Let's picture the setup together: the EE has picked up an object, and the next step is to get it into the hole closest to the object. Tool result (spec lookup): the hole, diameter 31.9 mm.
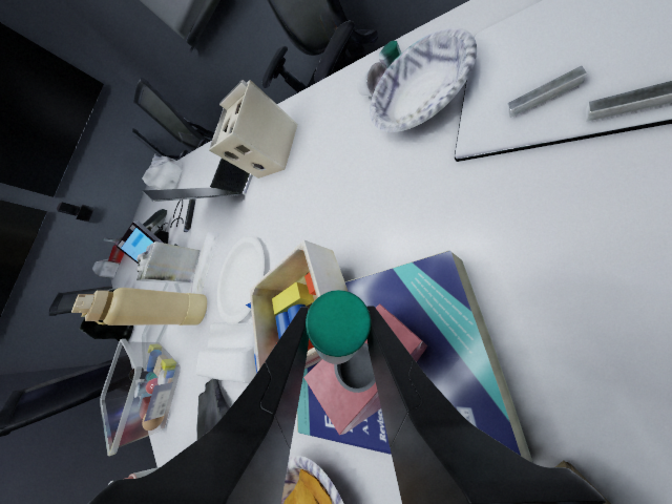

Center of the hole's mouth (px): [356, 365]
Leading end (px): [336, 339]
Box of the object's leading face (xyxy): [314, 317, 358, 364]
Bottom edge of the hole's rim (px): [357, 388]
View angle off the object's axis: 9.3°

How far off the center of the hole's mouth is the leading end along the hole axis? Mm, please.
Hard to tell from nearly end-on: roughly 25 to 45 mm. A look from the side would help.
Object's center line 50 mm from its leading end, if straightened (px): [316, 311]
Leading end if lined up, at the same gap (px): [349, 353]
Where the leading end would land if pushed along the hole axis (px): [345, 353]

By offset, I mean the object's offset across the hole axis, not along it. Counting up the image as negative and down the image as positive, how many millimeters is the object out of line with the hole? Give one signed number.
-9 mm

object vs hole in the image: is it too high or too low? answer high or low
high

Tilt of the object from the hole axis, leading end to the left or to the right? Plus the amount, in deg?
Left, 11.7°

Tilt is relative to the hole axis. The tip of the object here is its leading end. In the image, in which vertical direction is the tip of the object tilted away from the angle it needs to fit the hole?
Up

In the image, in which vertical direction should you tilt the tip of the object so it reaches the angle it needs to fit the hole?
Down
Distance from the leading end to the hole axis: 13 mm
